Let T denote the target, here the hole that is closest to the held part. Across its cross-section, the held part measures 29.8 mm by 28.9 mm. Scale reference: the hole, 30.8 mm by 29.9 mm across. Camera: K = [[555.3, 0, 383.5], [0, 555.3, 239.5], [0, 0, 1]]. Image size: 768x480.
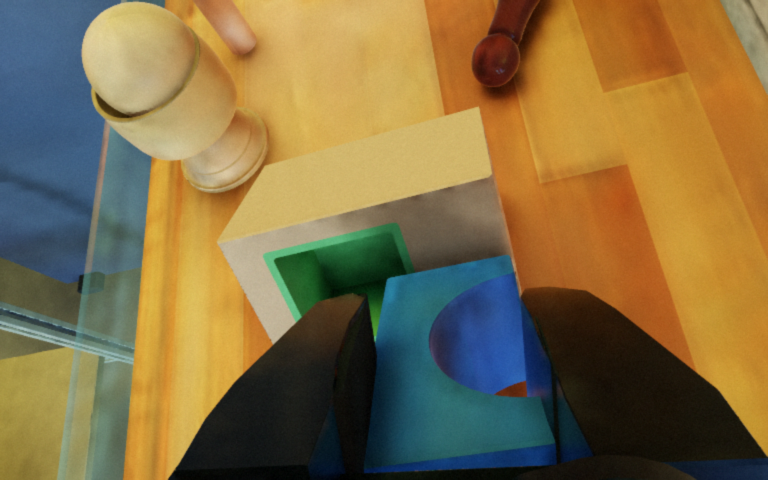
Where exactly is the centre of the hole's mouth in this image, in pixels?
(351,293)

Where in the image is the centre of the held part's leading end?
(459,316)

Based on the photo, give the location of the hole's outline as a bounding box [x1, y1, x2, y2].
[272, 231, 425, 347]

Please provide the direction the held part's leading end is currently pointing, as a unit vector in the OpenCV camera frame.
[0.09, -0.40, 0.91]

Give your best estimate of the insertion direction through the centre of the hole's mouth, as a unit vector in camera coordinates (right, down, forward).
[0.08, -0.53, 0.85]

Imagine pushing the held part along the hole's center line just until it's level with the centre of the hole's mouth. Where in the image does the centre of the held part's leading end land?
(458,305)

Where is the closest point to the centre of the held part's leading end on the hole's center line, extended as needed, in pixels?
(348,304)

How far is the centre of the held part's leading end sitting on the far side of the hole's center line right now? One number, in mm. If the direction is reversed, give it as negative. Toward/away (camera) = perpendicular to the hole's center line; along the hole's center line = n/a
1.0

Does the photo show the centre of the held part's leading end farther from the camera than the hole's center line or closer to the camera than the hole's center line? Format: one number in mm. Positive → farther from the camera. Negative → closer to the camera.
1.0

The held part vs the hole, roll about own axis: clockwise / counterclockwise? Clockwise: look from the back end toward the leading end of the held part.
Clockwise

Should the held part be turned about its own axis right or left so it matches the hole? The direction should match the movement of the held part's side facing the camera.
Left

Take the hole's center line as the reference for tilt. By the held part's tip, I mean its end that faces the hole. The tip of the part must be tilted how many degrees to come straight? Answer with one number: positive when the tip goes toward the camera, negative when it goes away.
+8°

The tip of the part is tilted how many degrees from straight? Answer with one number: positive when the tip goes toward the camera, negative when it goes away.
-8°

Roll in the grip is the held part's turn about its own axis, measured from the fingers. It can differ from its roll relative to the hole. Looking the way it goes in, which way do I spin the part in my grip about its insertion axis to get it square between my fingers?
Clockwise

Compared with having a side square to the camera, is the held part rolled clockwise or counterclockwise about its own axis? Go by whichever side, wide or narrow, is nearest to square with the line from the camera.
Counterclockwise

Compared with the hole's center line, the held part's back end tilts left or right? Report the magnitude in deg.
Left, 1°
